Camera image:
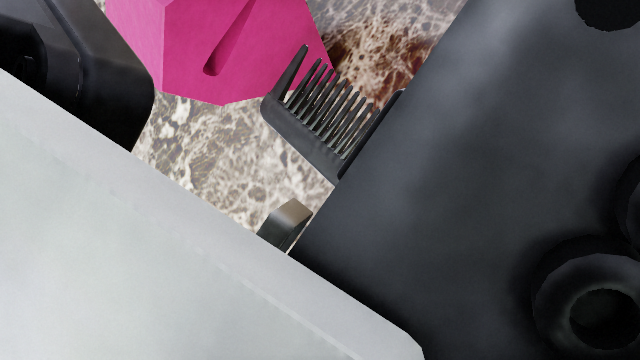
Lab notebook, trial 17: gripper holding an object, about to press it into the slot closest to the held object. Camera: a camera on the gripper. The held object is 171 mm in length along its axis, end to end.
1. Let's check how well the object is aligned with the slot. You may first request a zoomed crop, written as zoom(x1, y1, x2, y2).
zoom(140, 0, 390, 250)
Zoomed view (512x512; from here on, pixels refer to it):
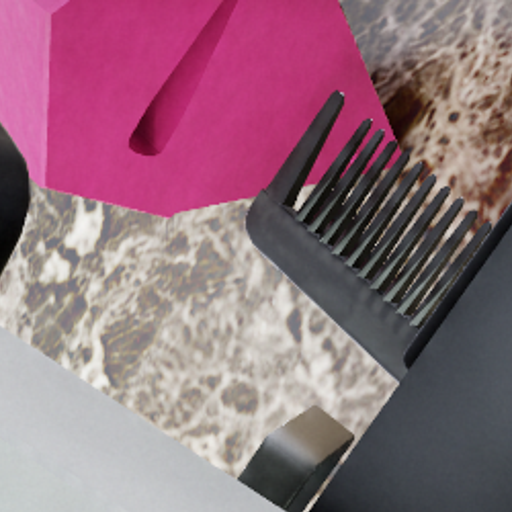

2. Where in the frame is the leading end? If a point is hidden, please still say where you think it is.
[289, 160]

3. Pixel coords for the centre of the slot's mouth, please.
[188, 72]

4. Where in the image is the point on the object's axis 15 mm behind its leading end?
[356, 219]

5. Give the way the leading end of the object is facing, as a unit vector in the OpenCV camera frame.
[-0.66, -0.63, 0.41]

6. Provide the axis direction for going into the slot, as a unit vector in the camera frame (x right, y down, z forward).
[-0.66, -0.62, 0.43]

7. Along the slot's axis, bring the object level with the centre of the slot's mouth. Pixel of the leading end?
[202, 87]

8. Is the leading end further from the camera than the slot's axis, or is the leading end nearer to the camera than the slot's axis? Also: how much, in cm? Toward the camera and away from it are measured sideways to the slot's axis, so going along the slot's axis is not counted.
0.45 cm further

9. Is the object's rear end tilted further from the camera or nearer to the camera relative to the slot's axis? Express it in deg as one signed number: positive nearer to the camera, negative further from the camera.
-1

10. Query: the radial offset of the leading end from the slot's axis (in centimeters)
0.45
